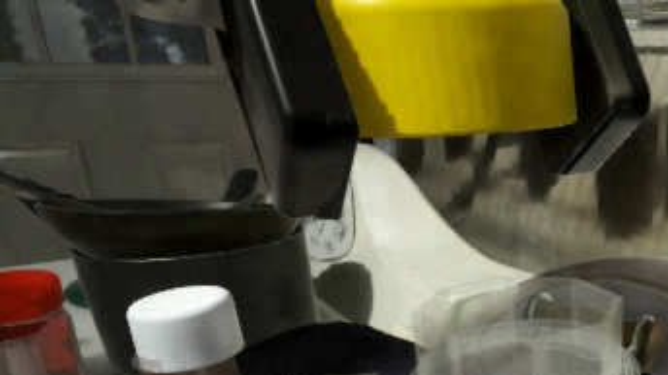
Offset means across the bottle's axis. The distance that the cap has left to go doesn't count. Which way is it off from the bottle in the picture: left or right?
Left

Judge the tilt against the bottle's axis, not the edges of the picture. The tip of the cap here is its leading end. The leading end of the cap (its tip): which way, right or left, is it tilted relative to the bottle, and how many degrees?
Right, 2°

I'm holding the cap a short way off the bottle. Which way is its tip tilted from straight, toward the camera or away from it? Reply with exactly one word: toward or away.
toward

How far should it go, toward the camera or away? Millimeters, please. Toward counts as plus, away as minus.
+5.3 mm

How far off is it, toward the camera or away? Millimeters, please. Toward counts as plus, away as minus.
-5.3 mm

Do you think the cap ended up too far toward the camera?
No
